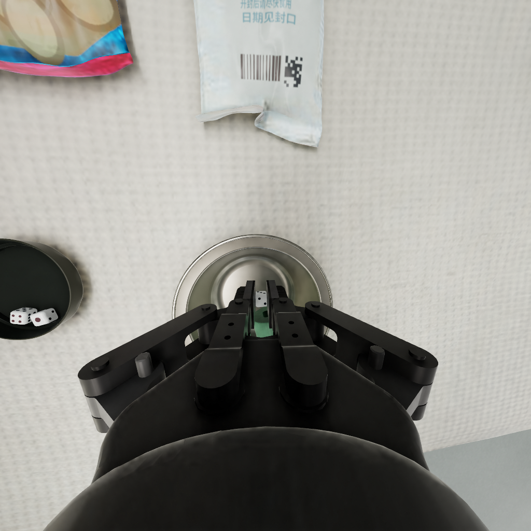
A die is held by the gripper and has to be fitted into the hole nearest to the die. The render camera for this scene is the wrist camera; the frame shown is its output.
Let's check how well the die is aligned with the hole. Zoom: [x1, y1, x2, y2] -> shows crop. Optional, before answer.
[210, 250, 310, 350]
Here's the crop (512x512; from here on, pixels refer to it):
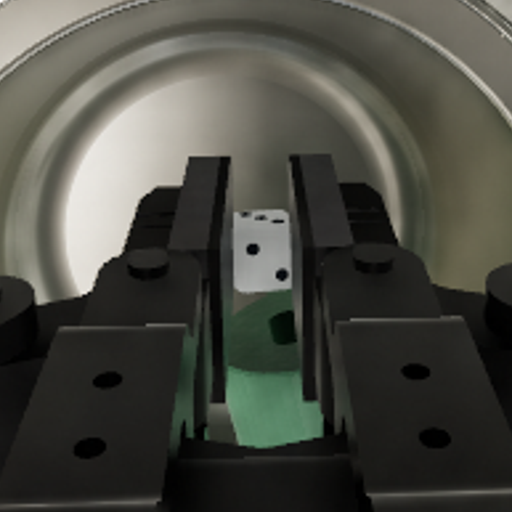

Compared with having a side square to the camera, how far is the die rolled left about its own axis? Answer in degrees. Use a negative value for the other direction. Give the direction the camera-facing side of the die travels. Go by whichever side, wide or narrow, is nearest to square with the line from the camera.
-9

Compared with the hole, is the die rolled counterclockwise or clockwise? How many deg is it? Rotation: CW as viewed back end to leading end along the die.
Counterclockwise, 3°

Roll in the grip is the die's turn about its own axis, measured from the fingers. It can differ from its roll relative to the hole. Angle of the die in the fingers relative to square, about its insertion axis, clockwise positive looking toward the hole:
-9°

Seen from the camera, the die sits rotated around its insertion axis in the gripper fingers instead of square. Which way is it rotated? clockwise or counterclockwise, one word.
counterclockwise

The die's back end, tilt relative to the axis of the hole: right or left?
Right

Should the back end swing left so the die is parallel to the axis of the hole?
Yes

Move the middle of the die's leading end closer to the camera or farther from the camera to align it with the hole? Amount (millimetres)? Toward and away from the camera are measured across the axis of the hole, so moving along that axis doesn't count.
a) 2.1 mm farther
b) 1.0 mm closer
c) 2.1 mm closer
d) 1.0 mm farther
c

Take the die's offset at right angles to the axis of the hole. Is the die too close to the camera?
No.
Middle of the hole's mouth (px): (306, 321)
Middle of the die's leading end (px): (262, 282)
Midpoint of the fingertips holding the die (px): (261, 229)
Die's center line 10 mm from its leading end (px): (261, 225)
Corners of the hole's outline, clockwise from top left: (266, 316), (335, 296), (349, 326), (275, 348)
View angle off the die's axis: 68°
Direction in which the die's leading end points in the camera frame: [0.02, 0.98, 0.18]
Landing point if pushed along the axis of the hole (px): (274, 325)
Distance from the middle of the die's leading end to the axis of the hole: 5.8 mm
